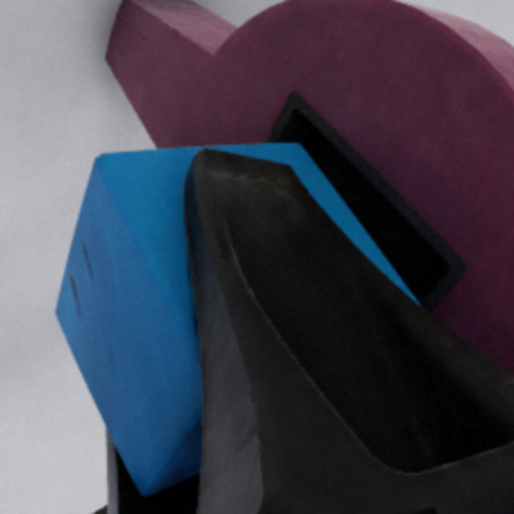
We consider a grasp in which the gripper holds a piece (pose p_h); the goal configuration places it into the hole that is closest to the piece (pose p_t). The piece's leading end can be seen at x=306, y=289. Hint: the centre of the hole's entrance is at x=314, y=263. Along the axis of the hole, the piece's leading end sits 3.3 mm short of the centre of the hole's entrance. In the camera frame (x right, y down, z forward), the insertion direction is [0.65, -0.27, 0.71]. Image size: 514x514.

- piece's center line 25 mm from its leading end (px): x=220, y=312
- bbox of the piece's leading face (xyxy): [220, 139, 428, 422]
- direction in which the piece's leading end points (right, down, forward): [0.69, -0.21, 0.69]
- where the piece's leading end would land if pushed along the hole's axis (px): x=315, y=286
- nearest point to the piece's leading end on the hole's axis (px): x=305, y=266
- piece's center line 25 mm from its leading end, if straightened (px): x=224, y=319

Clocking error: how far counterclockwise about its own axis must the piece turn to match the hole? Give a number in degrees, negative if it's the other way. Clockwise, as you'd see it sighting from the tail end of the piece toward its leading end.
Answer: 4.0

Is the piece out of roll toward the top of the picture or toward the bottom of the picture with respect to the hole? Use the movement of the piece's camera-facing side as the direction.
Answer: down

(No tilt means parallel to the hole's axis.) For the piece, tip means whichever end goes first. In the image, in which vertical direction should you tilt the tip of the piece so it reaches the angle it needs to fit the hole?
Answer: Up

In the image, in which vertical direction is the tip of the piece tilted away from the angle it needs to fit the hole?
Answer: Down

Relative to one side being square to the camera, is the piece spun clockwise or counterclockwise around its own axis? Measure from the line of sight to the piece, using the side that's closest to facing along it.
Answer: counterclockwise

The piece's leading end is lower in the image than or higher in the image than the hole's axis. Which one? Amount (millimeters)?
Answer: 5.3 mm lower

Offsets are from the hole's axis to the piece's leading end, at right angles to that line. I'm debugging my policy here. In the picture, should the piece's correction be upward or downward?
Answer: Upward

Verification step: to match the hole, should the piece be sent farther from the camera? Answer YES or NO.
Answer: NO
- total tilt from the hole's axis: 4.3°
